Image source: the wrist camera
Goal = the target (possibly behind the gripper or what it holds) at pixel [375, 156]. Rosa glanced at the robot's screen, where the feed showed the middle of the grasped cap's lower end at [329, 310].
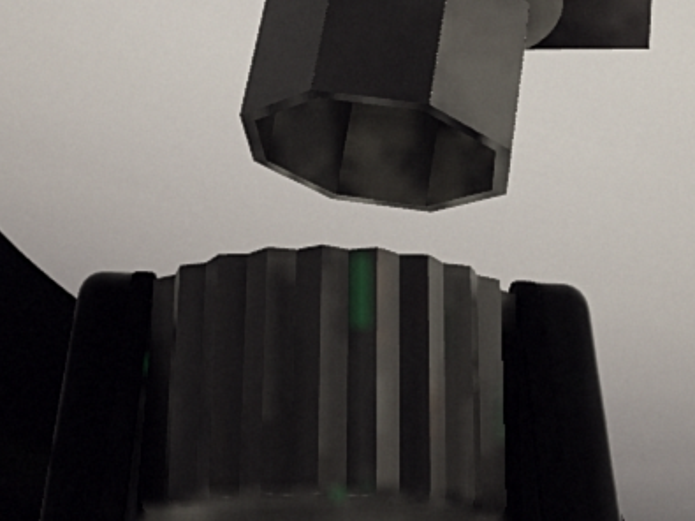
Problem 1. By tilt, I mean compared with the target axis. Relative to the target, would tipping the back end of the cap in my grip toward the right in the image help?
No
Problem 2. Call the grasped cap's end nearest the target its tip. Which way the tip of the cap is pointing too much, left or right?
It points too much to the left.
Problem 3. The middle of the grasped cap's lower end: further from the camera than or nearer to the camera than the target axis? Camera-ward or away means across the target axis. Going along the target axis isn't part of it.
Nearer
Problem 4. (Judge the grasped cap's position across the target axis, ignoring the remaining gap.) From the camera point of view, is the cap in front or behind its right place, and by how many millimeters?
In front, 5 mm
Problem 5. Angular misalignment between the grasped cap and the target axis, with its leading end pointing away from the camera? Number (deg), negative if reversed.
1.3
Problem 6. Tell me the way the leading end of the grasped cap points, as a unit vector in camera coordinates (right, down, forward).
[0.02, -0.89, 0.45]
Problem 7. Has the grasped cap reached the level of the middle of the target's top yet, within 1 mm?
No
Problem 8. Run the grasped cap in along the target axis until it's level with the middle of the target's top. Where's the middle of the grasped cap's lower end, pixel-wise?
[361, 134]
